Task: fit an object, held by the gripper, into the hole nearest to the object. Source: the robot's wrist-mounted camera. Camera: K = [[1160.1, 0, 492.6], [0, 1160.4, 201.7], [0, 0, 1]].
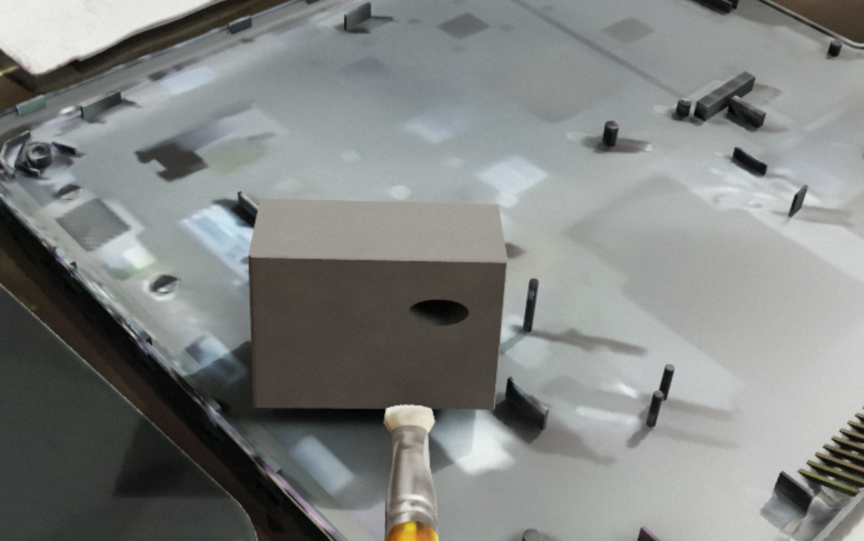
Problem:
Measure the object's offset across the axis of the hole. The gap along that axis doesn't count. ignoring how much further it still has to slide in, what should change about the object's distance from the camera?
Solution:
make it closer
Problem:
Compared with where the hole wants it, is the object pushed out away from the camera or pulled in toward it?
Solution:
Pushed out
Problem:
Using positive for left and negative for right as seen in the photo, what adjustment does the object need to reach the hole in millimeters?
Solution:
-7 mm
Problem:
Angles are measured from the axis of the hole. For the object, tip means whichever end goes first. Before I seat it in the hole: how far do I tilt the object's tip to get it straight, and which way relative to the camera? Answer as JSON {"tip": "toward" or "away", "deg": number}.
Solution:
{"tip": "toward", "deg": 8}
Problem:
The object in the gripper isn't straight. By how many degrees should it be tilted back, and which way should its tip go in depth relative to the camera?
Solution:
8°, tip toward the camera
